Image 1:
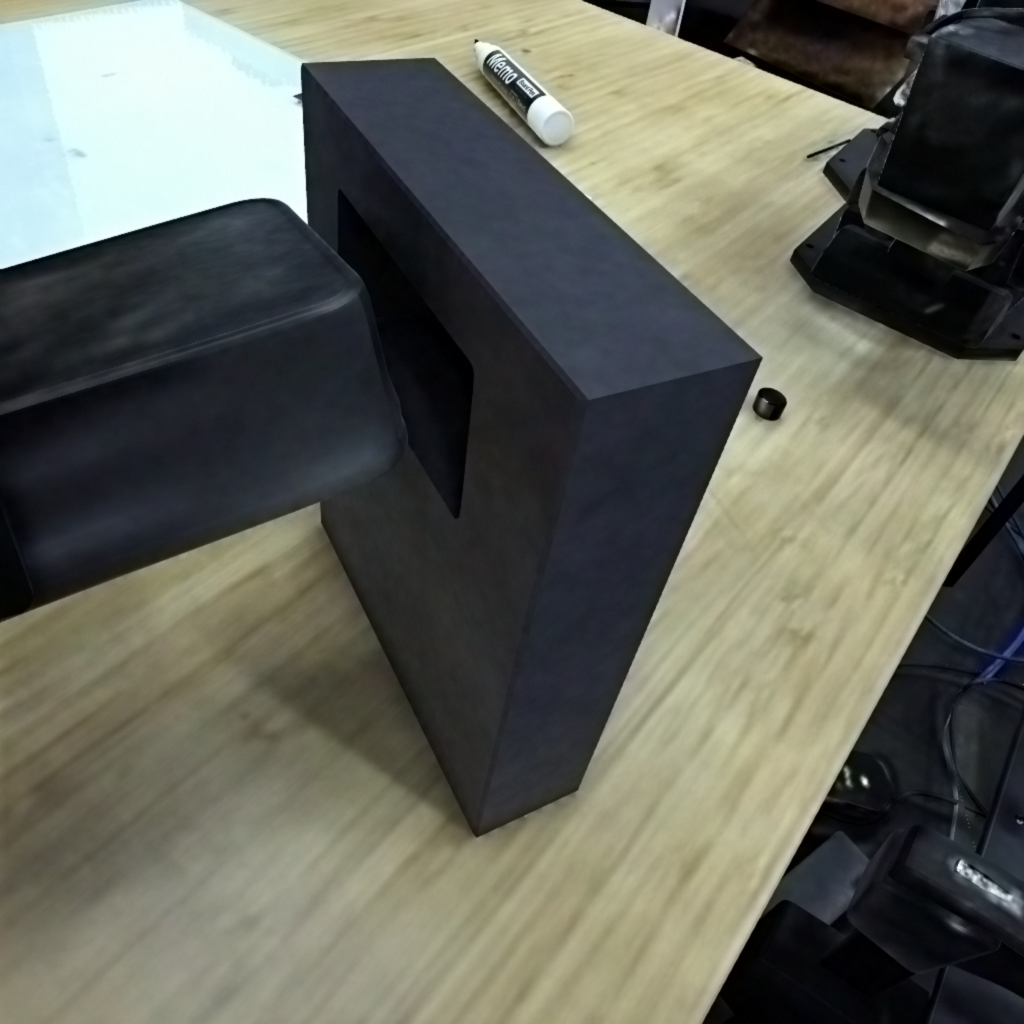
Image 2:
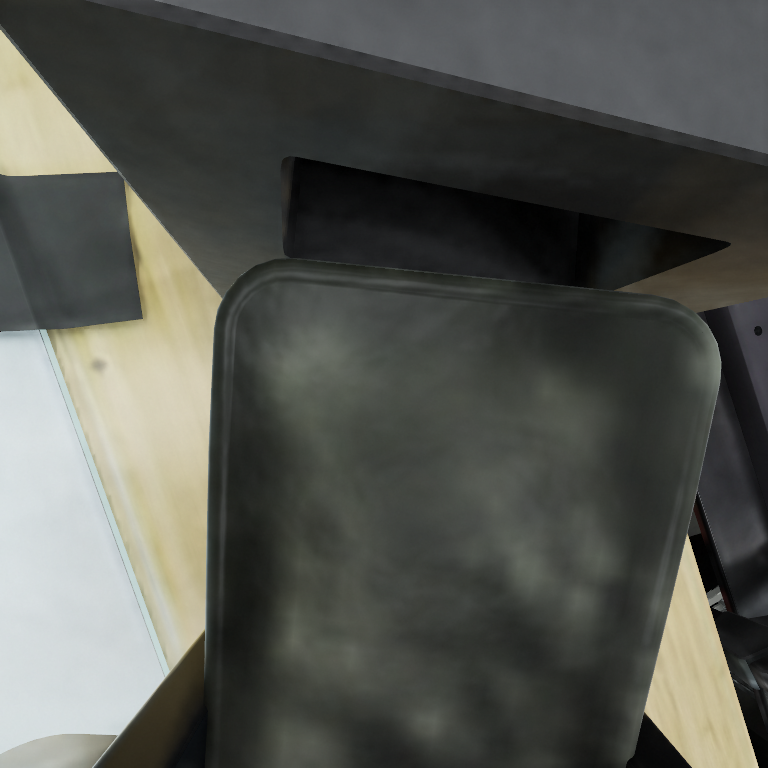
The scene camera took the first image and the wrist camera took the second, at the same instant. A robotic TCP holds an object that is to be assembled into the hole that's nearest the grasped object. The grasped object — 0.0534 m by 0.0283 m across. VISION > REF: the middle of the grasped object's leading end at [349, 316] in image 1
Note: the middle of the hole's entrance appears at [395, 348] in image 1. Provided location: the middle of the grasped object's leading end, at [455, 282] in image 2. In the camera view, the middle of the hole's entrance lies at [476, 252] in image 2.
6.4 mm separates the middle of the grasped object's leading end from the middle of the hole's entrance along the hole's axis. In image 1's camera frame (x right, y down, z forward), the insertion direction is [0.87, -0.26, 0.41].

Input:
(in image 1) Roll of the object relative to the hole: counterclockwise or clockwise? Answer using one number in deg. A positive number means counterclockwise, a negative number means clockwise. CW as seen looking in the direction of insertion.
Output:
12
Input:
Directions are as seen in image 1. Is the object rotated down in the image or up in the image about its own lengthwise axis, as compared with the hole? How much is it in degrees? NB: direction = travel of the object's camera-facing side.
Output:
up, 12°
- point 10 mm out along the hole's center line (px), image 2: [471, 320]
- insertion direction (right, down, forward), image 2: [0.09, -0.99, 0.05]
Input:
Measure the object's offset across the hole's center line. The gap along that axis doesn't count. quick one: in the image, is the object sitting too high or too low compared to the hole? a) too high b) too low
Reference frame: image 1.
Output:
a
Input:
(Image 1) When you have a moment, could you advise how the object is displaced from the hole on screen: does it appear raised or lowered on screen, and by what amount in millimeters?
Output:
Raised, 6.4 mm
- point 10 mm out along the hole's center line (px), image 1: [337, 359]
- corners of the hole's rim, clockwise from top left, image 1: [335, 183], [478, 372], [458, 524], [338, 331]
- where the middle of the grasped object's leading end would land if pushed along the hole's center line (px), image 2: [459, 235]
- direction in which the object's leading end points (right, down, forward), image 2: [0.10, -0.99, -0.11]
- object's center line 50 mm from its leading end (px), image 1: [28, 422]
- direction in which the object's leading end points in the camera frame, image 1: [0.88, -0.38, 0.29]
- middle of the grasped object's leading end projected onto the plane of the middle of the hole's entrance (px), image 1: [385, 309]
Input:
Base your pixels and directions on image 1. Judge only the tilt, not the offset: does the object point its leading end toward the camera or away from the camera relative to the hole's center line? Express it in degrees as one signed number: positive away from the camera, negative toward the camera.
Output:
-5
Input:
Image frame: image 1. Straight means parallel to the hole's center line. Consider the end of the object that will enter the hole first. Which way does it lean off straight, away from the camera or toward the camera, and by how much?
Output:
Toward the camera, 5°
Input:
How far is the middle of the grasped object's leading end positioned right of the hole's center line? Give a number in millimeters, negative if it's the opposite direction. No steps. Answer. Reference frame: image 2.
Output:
-2.5
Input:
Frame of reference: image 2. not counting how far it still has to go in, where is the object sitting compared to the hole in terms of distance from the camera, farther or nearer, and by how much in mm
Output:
nearer, 5.9 mm
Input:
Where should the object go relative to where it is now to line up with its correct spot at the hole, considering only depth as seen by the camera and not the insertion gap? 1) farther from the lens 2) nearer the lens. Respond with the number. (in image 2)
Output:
1
